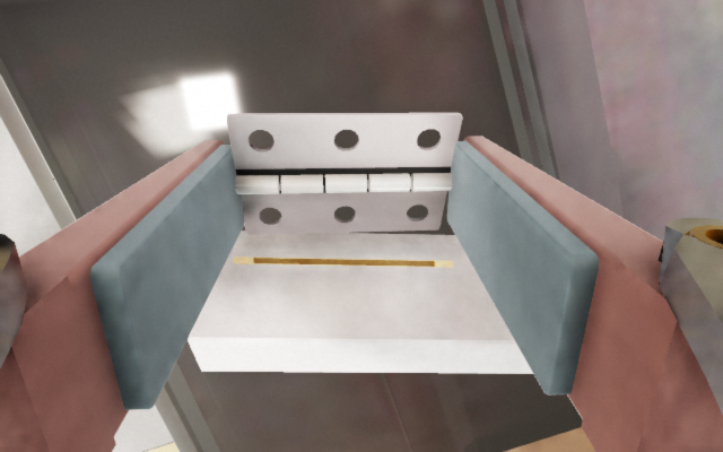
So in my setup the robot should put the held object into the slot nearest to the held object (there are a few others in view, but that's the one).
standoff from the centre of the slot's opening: 12 mm
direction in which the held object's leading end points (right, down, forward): [-0.04, 0.74, 0.67]
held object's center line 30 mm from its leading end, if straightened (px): [347, 132]

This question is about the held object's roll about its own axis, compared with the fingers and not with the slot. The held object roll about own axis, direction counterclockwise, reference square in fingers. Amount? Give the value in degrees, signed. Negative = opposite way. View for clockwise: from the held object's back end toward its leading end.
2.3
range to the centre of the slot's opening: 12.7 cm
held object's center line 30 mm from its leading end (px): [346, 126]

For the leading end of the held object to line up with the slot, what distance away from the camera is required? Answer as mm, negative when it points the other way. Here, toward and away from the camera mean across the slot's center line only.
0

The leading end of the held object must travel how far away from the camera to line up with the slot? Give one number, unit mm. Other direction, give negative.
0

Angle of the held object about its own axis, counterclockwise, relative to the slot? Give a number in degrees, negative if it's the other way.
3.6

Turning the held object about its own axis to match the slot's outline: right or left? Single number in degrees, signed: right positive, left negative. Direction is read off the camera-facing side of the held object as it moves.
-3.6
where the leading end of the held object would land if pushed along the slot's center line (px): [343, 261]
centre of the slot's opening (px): [344, 262]
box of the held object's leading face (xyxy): [246, 227, 439, 235]
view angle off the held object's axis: 47.1°

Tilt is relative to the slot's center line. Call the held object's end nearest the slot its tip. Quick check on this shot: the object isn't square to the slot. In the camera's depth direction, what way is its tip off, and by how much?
Toward the camera, 4.4°

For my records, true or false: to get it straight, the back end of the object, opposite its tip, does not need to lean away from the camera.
True
